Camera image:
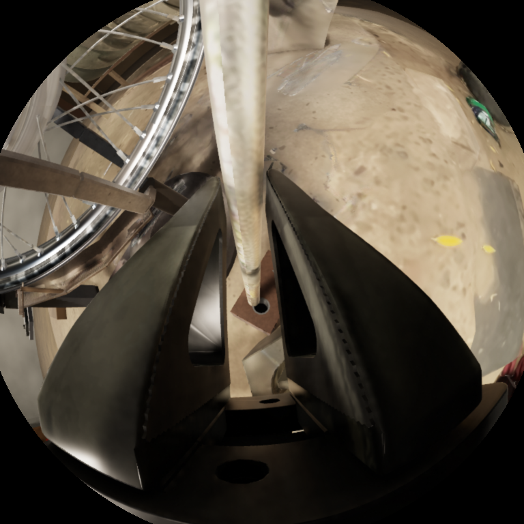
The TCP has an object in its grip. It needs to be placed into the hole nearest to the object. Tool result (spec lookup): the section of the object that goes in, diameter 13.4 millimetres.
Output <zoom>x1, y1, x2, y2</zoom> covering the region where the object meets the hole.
<zoom>200, 260, 300, 360</zoom>
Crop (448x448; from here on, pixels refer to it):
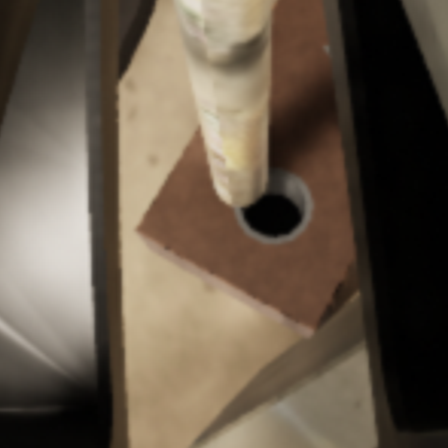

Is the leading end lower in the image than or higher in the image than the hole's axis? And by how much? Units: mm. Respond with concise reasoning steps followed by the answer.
Leading end at (240, 181), hole at (273, 205)
Gap along the axis ≈ 1.0 mm
Pushed straight in, it lands at (240, 181)
Its miss has a component of 23.5 px up in the image
Scale that way ≈ 3.8 px/mm
Offset = 23.5 / 3.8 = 6.2 mm
Final answer: Higher, 6.2 mm
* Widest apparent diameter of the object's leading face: 53 px
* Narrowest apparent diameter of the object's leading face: 50 px
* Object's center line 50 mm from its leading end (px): (236, 125)
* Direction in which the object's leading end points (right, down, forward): [-0.02, 0.41, 0.91]
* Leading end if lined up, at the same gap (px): (273, 204)
